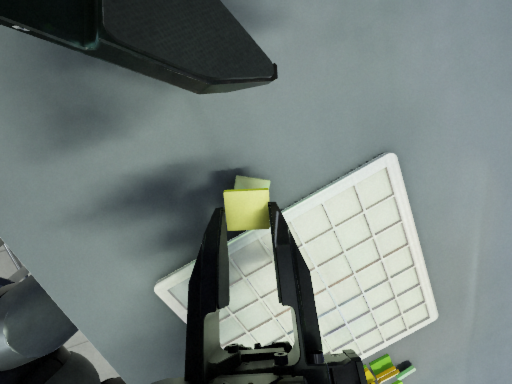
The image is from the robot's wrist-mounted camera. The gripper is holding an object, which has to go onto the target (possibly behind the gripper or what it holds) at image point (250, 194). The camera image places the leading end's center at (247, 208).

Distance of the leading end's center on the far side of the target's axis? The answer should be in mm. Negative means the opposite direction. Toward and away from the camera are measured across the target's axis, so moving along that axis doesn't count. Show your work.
Leading end at (247, 208), target at (250, 194)
Gap along the axis ≈ 32.5 mm
Pushed straight on, it lands at (242, 192)
Its miss has a component of 5.4 px closer to the camera
Scale that way ≈ 1.22 px/mm
Offset = 5.4 / 1.22 = 4.4 mm
So: -4.4

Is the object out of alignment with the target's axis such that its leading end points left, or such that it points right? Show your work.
Leading end at (247, 208)
10 mm back along its center line: (247, 216)
If it were straight, that would be at (249, 215)
The difference has a component of 2.6 px left
At about 1.75 px/mm, that's 2.6 / 1.75 = 1.5 mm
Its tail end leans asin(1.5 / 10) = 9° that way, so its leading end points right
So: Right

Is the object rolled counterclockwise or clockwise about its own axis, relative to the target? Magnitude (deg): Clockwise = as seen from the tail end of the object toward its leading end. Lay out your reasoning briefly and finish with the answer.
Across its leading end, its midline runs from (225, 209) to (269, 207)
Matched to the target, that would run from (225, 205) to (268, 212)
So it's rolled about 13° counterclockwise
So: 13° counterclockwise
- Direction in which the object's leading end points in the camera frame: [-0.02, -0.38, 0.92]
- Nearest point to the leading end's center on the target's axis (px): (257, 212)
